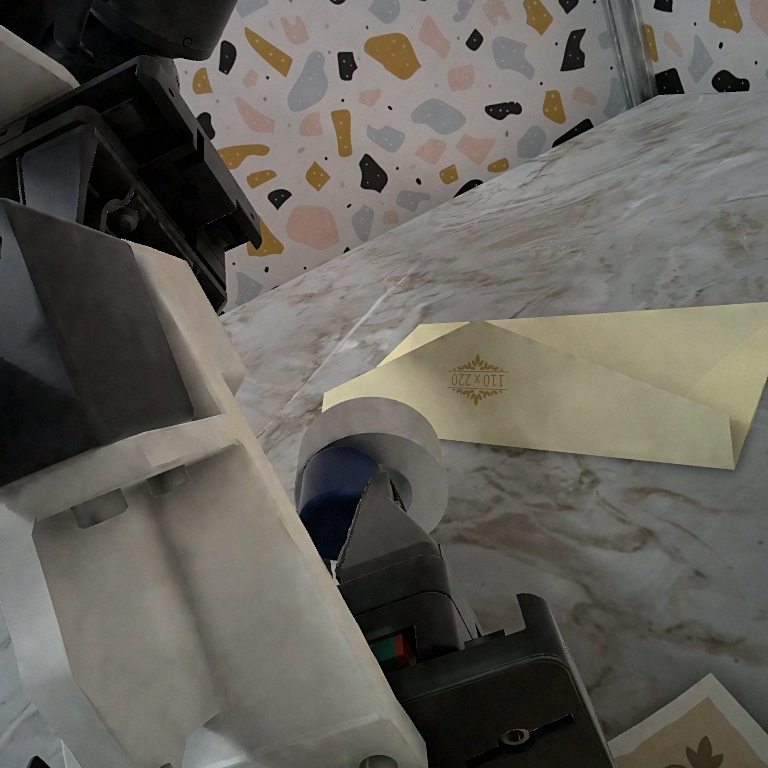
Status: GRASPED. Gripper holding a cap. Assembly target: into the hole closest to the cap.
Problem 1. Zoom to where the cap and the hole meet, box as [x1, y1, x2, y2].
[200, 320, 470, 590]
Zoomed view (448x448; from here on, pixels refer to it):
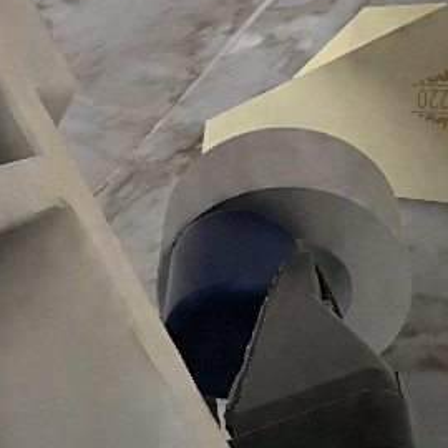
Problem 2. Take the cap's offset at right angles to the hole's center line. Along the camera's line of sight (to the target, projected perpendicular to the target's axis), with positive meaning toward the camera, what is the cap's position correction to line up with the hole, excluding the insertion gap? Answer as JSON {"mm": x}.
{"mm": -8.3}
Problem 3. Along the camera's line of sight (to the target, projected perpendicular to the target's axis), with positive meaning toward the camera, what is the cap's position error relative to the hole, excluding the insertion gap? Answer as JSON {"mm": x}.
{"mm": 8.3}
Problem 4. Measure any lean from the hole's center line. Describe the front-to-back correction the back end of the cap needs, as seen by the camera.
Leaning away from the camera
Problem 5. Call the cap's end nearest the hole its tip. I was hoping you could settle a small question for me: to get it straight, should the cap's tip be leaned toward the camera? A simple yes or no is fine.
Yes
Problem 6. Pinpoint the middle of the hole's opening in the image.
(285, 294)
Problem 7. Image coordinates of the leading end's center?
(237, 264)
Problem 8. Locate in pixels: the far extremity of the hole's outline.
(285, 346)
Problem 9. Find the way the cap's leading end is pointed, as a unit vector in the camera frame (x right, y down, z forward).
[-0.04, -0.44, 0.90]
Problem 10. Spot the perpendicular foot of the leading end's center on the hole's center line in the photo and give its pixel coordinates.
(285, 297)
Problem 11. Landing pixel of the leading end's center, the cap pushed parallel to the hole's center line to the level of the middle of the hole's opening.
(237, 261)
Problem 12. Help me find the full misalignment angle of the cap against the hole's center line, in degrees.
2°
